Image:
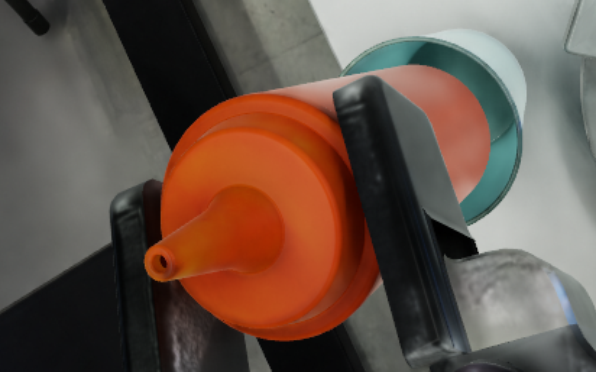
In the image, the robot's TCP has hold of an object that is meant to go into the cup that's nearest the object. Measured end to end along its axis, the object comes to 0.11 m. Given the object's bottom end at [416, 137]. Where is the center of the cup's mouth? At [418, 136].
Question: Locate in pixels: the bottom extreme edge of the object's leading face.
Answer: [413, 210]
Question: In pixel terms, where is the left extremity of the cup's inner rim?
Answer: [326, 128]
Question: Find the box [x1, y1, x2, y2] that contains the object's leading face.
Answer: [346, 64, 491, 211]
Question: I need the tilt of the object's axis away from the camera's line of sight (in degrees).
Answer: 16°
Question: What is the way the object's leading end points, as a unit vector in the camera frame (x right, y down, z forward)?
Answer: [0.41, -0.01, 0.91]
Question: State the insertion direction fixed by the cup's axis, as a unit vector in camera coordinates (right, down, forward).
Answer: [0.36, -0.09, 0.93]
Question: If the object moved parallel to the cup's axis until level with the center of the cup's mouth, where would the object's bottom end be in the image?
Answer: [419, 134]
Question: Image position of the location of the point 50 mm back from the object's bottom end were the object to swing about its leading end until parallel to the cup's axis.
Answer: [360, 197]
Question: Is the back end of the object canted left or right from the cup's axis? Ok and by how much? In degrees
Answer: Left, 3°
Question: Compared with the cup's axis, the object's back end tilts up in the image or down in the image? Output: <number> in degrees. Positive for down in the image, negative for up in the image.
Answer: -4
